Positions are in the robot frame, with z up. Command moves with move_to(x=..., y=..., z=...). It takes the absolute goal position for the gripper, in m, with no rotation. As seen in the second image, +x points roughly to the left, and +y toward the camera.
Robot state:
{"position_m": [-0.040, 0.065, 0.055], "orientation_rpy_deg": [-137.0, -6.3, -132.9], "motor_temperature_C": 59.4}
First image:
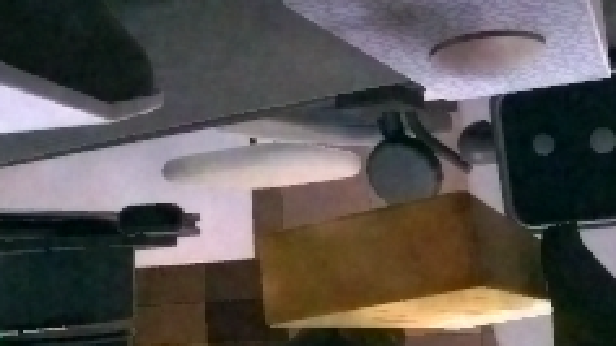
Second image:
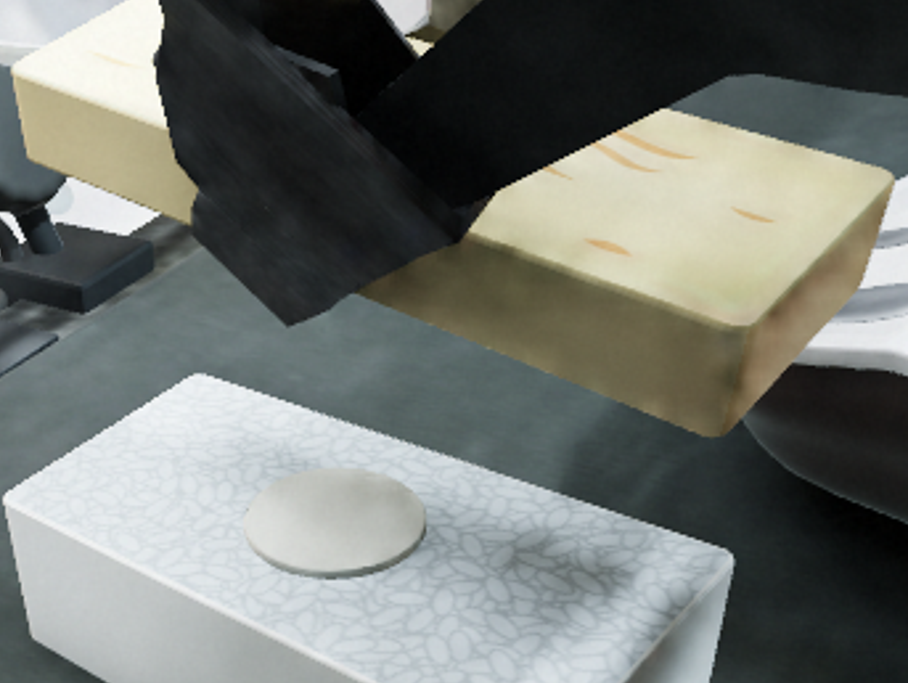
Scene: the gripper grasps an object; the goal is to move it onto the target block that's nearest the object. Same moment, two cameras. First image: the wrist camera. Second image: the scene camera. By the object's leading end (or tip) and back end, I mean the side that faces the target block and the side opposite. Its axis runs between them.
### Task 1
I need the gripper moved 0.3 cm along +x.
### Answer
move_to(x=-0.037, y=0.065, z=0.055)

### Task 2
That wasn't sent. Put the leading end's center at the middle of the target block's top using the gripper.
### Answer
move_to(x=-0.033, y=0.070, z=0.025)

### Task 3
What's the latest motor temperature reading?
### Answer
59.4 C
